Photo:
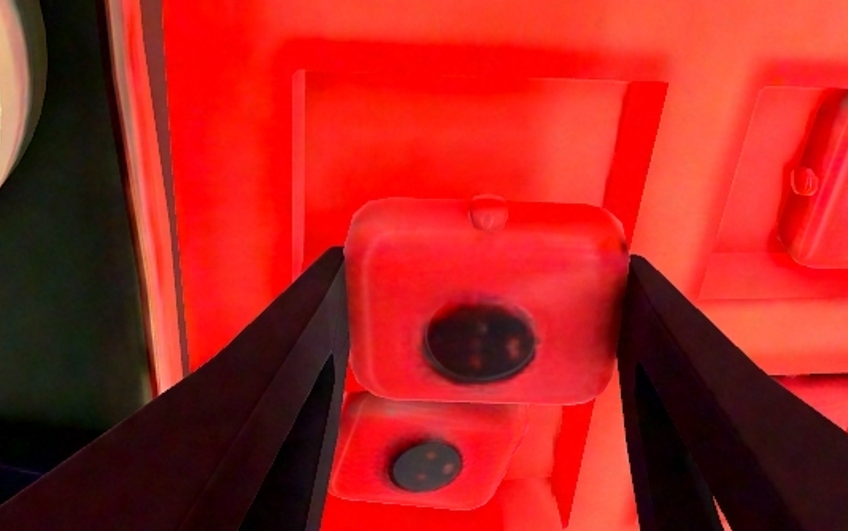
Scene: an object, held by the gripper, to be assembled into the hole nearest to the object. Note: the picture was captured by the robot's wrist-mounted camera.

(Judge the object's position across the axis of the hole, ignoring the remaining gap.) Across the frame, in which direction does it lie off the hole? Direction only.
left
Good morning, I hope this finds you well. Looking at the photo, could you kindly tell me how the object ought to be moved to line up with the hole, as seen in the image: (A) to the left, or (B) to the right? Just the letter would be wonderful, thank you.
B
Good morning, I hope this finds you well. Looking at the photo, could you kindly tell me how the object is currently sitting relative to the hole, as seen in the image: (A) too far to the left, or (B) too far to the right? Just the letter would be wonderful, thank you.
A
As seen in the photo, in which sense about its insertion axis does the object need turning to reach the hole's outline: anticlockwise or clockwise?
clockwise
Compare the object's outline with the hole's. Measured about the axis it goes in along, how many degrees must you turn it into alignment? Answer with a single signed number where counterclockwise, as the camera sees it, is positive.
-5 degrees
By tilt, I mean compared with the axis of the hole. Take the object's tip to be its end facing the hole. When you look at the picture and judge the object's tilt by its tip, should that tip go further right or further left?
The tip should go further left.
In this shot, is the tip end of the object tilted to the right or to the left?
It's tilted to the right.
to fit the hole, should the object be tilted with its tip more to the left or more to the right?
left
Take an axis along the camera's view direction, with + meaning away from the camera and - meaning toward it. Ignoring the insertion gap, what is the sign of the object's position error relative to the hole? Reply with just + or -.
+
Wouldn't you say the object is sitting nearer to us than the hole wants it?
No
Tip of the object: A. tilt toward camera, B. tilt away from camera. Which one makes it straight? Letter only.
A
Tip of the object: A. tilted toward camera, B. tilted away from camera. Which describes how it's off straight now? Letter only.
B
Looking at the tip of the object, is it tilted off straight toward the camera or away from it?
Away
